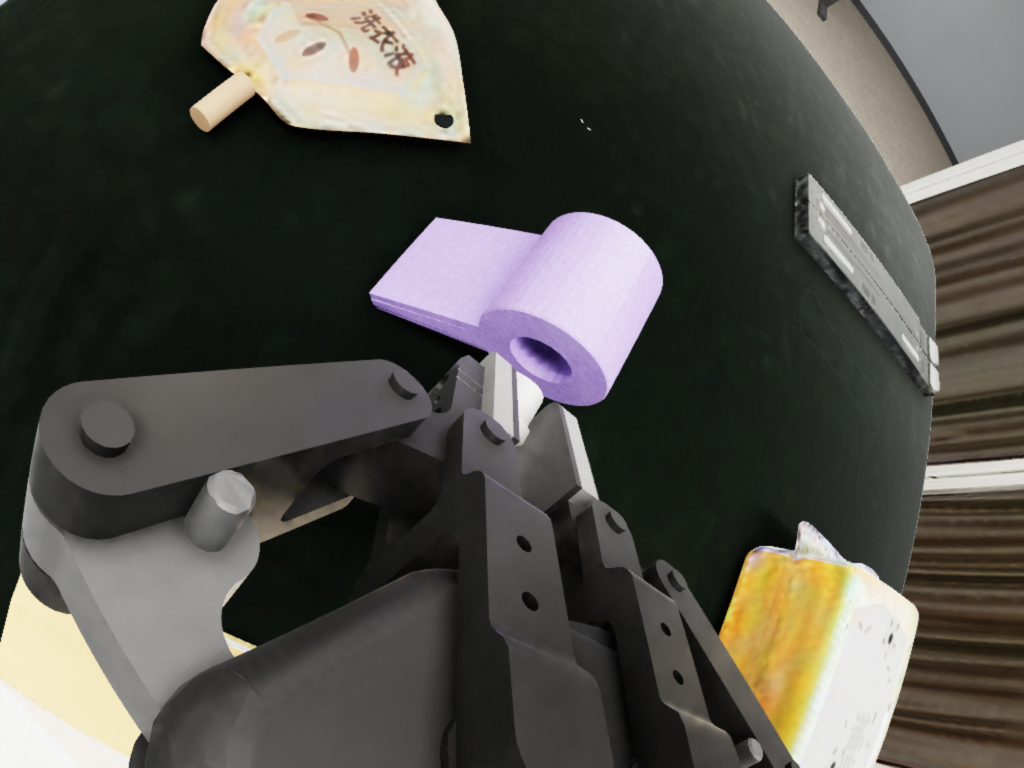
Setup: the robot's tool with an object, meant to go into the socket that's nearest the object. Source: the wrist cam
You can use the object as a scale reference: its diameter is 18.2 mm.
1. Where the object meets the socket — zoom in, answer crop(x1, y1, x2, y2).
crop(480, 320, 600, 440)
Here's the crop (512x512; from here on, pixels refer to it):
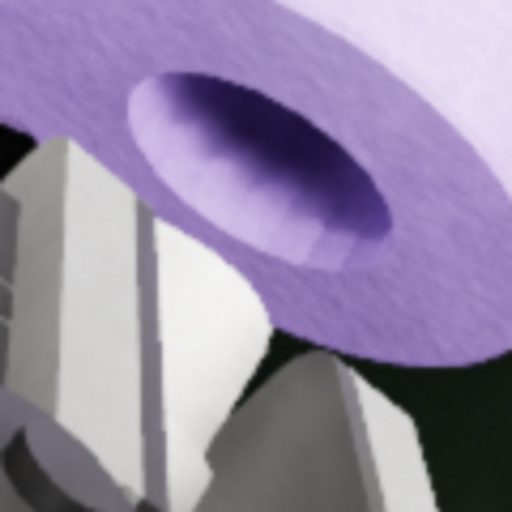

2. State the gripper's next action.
Shift the object 0.0013 m right and 0.0011 m away from the camera. Then slide it straight in.
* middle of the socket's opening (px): (258, 175)
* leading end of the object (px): (171, 275)
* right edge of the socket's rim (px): (387, 257)
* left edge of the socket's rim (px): (130, 93)
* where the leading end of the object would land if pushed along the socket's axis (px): (246, 157)
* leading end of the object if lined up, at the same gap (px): (184, 292)
